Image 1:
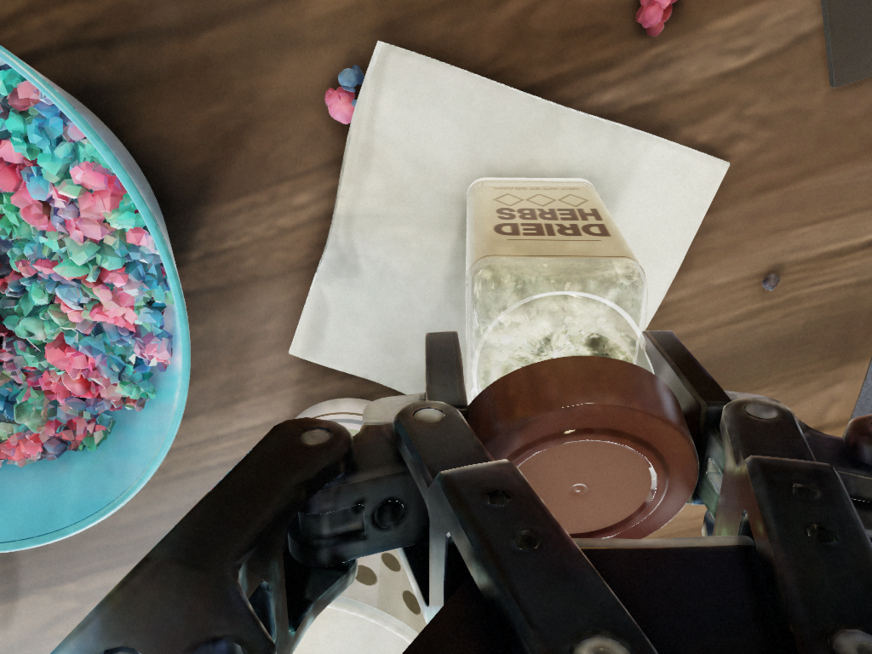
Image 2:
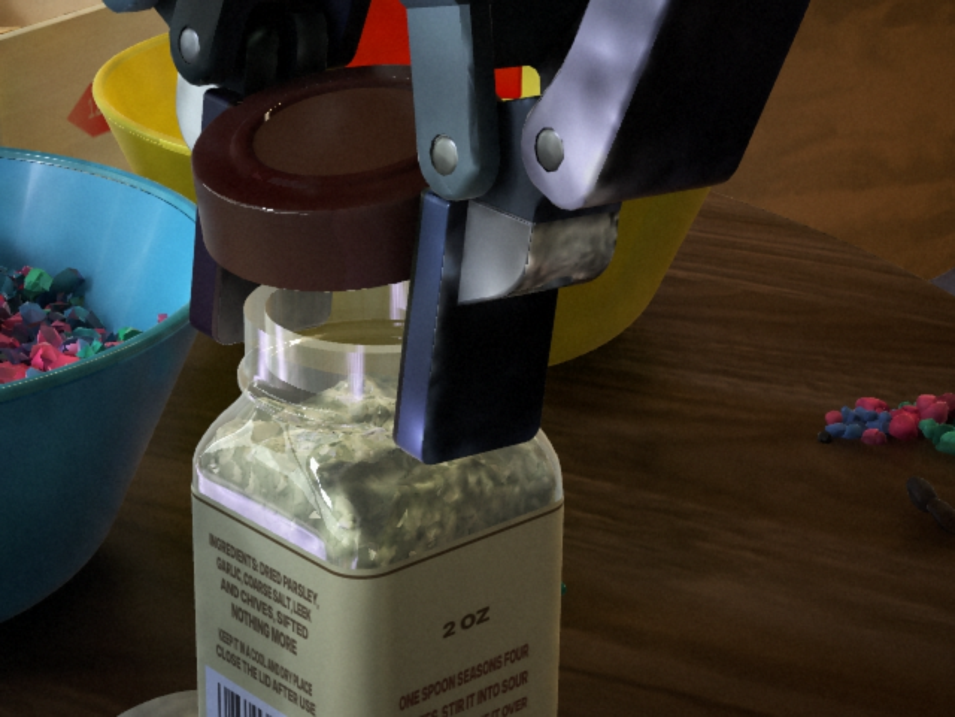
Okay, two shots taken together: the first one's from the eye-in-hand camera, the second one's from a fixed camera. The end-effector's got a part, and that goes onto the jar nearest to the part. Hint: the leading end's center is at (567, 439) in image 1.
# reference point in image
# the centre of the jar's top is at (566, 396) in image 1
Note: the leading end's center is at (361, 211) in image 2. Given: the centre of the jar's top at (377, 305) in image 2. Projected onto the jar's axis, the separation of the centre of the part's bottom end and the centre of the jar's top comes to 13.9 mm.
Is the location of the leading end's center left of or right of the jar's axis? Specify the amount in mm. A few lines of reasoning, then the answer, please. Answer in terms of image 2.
Leading end at (361, 211), jar at (377, 305)
Gap along the axis ≈ 13.9 mm
Pushed straight on, it lands at (362, 304)
Its miss has a component of 14.9 px left
Scale that way ≈ 7.05 px/mm
Offset = 14.9 / 7.05 = 2.1 mm
Final answer: Left, 2.1 mm
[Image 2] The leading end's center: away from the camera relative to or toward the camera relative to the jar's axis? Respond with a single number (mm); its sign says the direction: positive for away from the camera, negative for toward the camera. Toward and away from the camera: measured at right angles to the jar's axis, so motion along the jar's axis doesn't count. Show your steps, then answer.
Image 2: leading end at (361, 211), jar at (377, 305)
Image 1: leading end at (567, 439), jar at (566, 396)
Let g be the gap along the axis, d the offset away from image 2's camera, and s the offset to the right in image 2
s ≈ -2.1 mm
In image 2 it looks 13.1 mm out along the axis: 0.94 g + 0.34 d = 13.1
In image 1 it looks 8.4 mm out along the axis: 0.54 g - 0.69 d - 0.49 s = 8.4
Solving: g = 13.9 mm, d = 0.2 mm
Final answer: 0.2
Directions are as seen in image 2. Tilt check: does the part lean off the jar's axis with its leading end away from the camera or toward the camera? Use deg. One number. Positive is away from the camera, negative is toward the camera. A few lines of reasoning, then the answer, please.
If it were straight, the part would be seen about 72° from end-on
It's seen about 62° from end-on
Its rear end leans 72 - 62 = 10° toward the camera, so its leading end points away from the camera
Final answer: 10
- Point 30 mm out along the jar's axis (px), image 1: (588, 485)
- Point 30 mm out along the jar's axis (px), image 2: (376, 99)
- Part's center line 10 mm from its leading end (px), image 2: (351, 147)
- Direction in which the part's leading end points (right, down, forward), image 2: [0.12, 0.84, 0.52]
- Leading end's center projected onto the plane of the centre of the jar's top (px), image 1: (559, 402)
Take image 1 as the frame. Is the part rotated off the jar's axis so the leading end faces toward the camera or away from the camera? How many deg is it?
Toward, 13°
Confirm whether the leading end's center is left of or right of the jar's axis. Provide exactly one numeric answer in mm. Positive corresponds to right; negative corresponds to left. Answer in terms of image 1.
-1.8
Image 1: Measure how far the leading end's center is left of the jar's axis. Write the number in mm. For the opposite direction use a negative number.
1.8
